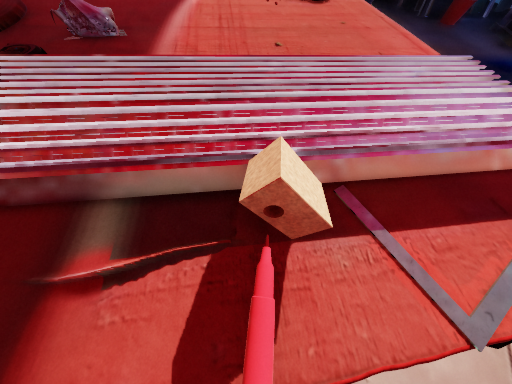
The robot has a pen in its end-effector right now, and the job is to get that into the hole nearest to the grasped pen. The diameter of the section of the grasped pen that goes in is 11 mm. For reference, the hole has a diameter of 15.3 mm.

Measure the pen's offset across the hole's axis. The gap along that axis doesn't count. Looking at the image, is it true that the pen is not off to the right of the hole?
Yes
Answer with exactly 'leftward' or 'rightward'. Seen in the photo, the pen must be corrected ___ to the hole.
rightward
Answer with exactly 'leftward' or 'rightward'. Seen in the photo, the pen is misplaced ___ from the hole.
leftward
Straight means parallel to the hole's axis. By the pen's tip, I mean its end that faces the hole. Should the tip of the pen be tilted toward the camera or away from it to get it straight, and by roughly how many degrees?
Away from the camera, 5°
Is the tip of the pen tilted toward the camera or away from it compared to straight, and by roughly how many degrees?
Toward the camera, 5°
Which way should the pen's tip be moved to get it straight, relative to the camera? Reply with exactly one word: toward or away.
away
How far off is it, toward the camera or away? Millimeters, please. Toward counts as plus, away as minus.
+7.4 mm
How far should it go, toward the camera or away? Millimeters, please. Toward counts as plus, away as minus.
-7.4 mm
